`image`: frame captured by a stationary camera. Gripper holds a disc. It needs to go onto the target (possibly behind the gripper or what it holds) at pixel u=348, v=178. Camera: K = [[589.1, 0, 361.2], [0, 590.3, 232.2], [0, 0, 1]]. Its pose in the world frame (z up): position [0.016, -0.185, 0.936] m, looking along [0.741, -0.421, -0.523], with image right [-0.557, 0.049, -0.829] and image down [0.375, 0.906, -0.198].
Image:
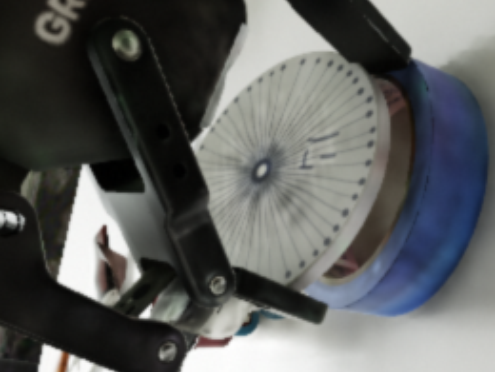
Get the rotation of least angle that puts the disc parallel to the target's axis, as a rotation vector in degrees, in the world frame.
[-4, 20, 0]

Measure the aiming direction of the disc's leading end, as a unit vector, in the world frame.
[0.34, 0.06, -0.94]

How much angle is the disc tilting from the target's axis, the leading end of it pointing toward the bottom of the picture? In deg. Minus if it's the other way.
14

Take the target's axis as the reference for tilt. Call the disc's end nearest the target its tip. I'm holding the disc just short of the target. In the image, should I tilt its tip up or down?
Up

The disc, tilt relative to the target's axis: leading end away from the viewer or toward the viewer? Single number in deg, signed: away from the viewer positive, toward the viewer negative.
15

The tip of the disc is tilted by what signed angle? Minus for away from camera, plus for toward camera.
-15°

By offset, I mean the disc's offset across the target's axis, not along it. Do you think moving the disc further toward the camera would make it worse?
No

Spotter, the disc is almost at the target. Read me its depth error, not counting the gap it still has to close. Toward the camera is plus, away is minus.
-14.2 mm

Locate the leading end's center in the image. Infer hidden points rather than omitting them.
[279, 179]

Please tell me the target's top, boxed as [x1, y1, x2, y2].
[289, 51, 432, 308]

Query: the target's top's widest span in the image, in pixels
266

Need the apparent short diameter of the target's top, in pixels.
129

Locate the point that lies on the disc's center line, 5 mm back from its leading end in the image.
[269, 173]

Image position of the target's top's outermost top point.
[384, 49]

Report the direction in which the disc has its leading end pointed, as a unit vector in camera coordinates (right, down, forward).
[0.59, 0.37, 0.72]

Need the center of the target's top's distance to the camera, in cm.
22.0 cm

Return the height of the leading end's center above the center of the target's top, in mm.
20.8

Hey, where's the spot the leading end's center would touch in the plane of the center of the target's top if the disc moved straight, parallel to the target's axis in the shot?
[326, 192]

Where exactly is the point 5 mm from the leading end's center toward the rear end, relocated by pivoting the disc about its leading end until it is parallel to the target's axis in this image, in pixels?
[266, 176]

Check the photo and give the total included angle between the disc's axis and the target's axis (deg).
20
